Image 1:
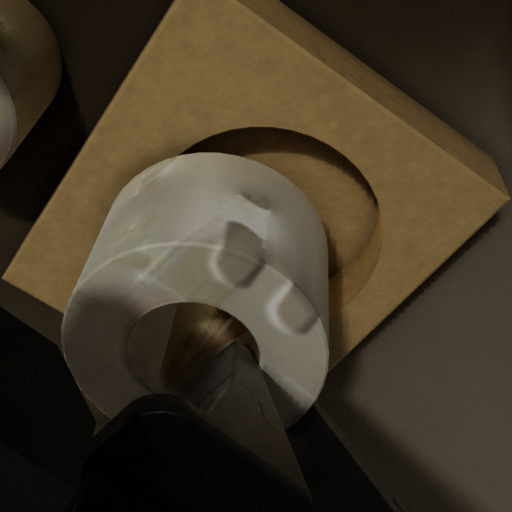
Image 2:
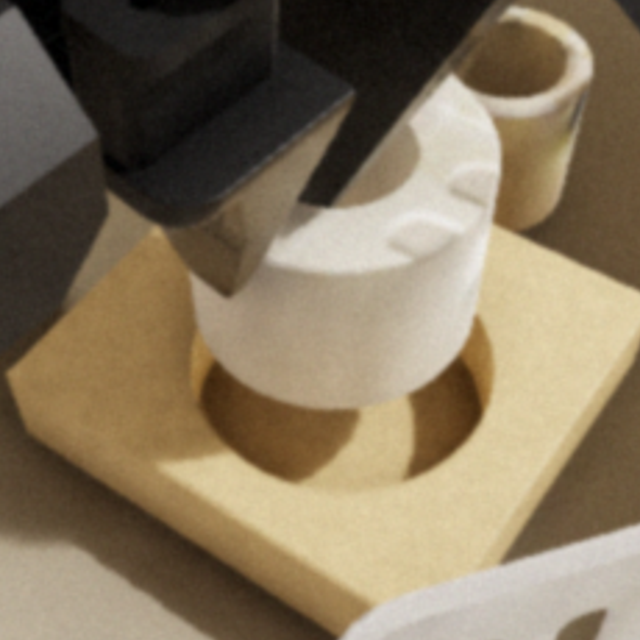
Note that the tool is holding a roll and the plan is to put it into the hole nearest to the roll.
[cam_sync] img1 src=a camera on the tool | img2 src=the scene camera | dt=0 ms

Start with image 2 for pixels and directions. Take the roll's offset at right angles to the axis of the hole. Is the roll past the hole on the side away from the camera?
Yes
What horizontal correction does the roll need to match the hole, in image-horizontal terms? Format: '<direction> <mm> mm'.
right 2.2 mm
